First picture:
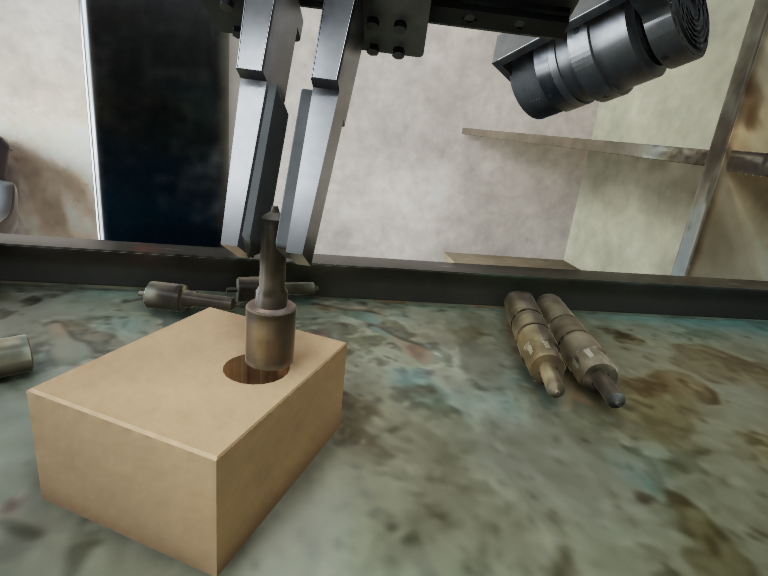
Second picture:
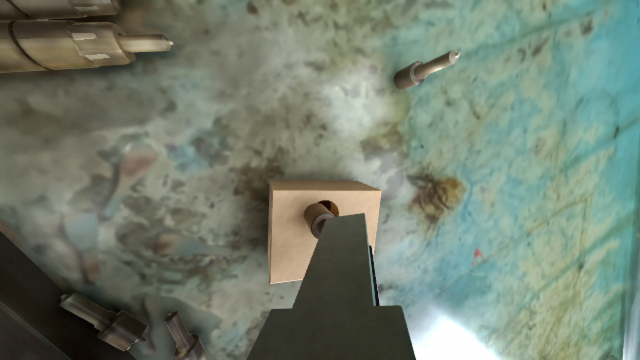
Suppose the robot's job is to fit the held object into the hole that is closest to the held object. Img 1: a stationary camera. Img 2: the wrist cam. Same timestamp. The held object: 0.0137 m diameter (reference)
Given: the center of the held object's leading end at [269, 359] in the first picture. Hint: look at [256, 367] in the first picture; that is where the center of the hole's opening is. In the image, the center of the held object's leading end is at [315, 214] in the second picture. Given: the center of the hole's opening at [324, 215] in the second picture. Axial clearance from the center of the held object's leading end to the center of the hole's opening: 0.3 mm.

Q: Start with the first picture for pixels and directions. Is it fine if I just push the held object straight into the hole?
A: Not yet. Move the held object 3.5 mm left and 4.2 mm closer to the camera. Then slide it straight in.
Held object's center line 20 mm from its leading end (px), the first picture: [271, 295]
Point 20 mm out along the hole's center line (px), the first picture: [258, 301]
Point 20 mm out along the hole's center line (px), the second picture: [336, 230]
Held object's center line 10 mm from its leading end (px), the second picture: [320, 221]
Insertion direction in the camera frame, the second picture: [-0.28, -0.18, 0.94]
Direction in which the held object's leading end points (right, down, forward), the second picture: [-0.29, -0.17, 0.94]
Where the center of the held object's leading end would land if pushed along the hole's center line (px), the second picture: [315, 214]
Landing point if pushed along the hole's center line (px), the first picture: [269, 360]
